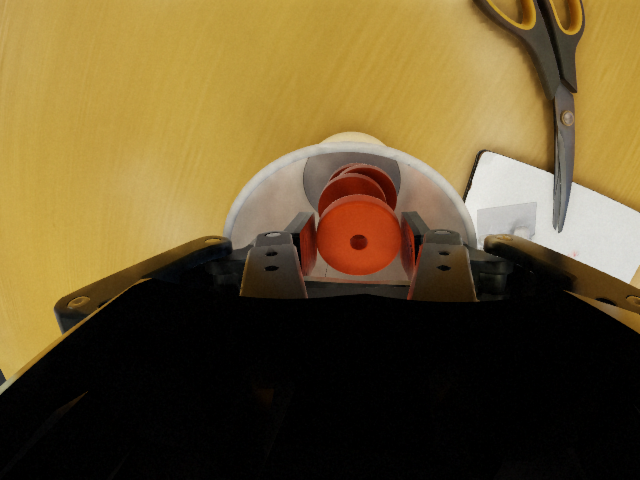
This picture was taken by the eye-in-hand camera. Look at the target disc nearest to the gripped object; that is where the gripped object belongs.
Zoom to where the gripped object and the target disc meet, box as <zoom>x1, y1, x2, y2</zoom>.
<zoom>250, 110, 410, 270</zoom>
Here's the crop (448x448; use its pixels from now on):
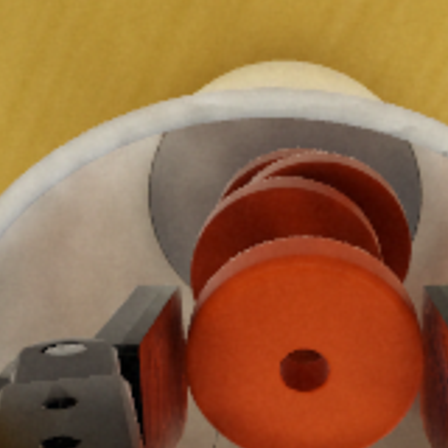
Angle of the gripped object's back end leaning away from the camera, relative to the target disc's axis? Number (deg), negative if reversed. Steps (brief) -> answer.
Leading end at [304, 339]
10 mm back along its center line: [304, 371]
If it were straight, that would be at [304, 368]
The difference has a component of 3.2 px away from the camera
At about 5.76 px/mm, that's 3.2 / 5.76 = 0.6 mm
Its back end leans asin(0.6 / 10) = 3° that way, so its leading end points towards the camera
Answer: +3
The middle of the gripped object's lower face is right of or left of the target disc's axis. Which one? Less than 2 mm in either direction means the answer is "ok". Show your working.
Leading end at [304, 339], target disc at [287, 283]
Gap along the axis ≈ 27.7 mm
Pushed straight on, it lands at [303, 274]
Its miss has a component of 15.9 px right
Scale that way ≈ 5.26 px/mm
Offset = 15.9 / 5.26 = 3.0 mm
Answer: Right
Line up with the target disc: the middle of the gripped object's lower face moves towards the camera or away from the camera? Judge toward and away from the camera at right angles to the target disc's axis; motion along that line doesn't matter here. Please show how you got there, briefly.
Leading end at [304, 339], target disc at [287, 283]
Gap along the axis ≈ 27.7 mm
Pushed straight on, it lands at [303, 274]
Its miss has a component of 9.8 px towards the camera
Scale that way ≈ 4.86 px/mm
Offset = 9.8 / 4.86 = 2.0 mm
Answer: Away
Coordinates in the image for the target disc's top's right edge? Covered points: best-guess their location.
[384, 285]
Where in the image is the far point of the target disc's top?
[286, 369]
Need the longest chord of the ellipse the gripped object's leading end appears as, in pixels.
229 px
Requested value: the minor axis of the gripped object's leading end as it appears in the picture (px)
199 px
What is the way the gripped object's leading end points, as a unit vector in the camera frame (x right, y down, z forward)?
[0.09, -0.52, 0.85]
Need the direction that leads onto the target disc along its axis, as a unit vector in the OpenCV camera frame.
[0.10, -0.47, 0.88]
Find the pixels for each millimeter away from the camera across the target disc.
4.8
